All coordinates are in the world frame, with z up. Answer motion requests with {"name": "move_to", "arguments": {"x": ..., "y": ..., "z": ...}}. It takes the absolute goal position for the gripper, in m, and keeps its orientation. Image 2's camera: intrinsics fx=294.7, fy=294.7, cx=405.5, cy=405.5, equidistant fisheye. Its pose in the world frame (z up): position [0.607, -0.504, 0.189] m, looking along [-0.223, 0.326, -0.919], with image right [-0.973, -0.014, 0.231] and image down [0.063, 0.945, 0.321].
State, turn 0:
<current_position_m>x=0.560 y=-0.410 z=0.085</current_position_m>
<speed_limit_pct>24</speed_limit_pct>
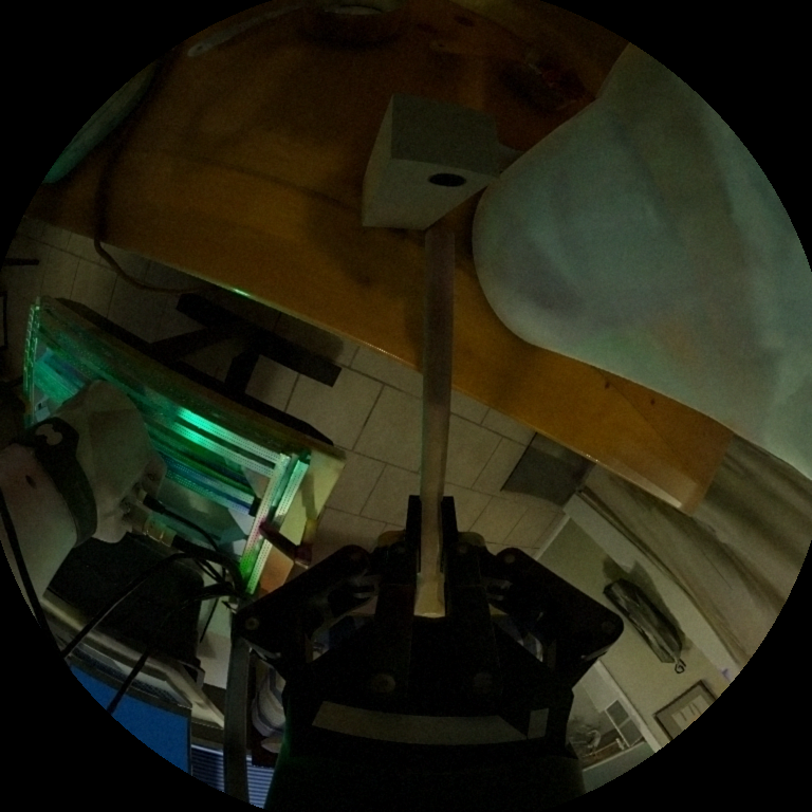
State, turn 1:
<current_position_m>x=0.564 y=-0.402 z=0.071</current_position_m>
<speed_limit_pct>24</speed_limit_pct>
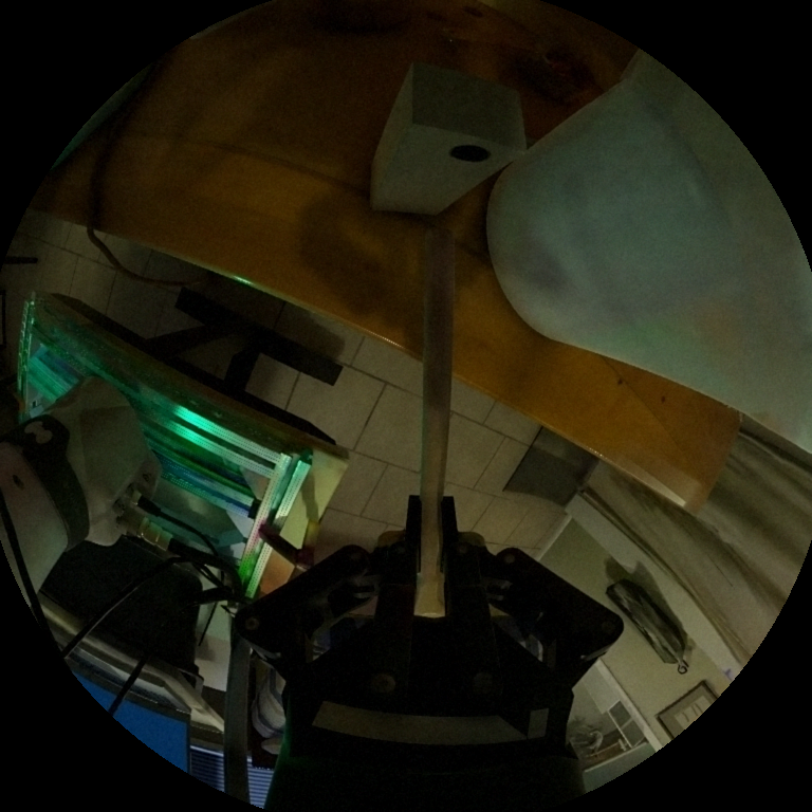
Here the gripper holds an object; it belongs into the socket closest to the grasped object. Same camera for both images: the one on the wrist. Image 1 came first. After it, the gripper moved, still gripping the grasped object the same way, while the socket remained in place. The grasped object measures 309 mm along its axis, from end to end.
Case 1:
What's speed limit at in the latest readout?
24%
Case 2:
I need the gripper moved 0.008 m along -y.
{"name": "move_to", "arguments": {"x": 0.564, "y": -0.410, "z": 0.071}}
